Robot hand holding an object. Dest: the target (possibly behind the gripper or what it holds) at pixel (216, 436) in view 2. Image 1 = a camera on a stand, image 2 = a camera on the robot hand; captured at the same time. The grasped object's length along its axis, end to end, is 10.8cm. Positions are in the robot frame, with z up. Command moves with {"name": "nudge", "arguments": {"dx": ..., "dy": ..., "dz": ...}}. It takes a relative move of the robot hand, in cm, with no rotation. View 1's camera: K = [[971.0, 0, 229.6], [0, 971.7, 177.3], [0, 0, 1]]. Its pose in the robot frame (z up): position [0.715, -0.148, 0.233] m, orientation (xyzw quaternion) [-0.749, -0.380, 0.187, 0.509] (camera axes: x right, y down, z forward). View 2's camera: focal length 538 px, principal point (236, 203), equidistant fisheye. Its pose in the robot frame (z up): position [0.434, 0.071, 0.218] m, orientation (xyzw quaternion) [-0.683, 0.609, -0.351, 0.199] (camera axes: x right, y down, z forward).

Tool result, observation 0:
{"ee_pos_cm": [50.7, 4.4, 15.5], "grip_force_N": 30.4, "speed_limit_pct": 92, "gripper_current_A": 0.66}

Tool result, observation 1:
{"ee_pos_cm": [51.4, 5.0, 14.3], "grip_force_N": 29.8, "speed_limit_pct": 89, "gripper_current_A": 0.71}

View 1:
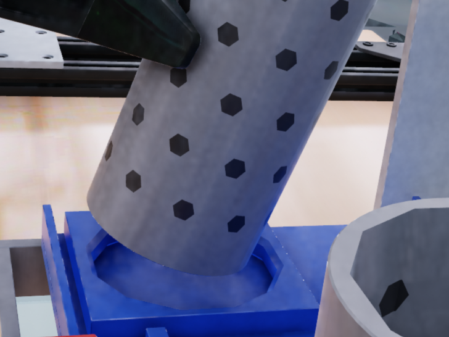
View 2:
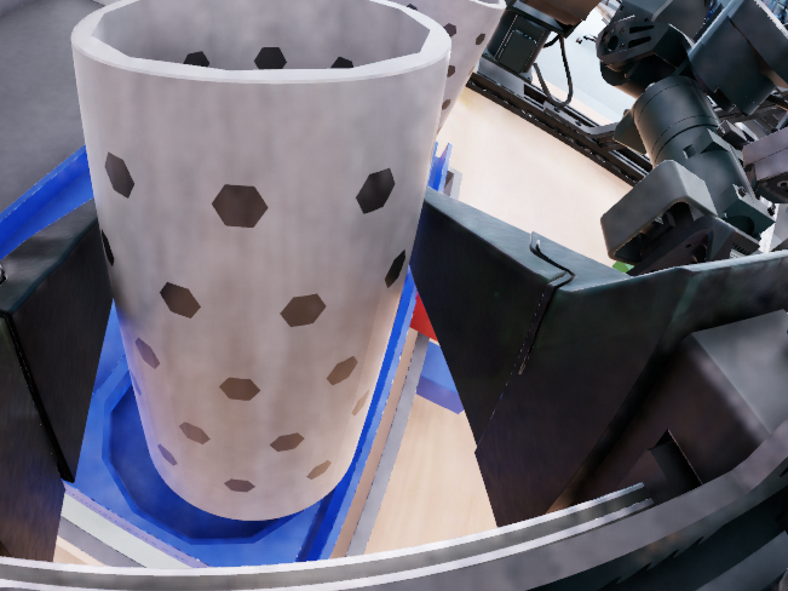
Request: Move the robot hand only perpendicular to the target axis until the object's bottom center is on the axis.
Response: {"name": "nudge", "arguments": {"dx": 0.1, "dy": 0.7, "dz": 0.0}}

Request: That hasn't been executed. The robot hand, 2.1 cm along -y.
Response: {"name": "nudge", "arguments": {"dx": 0.0, "dy": -2.1, "dz": 0.0}}
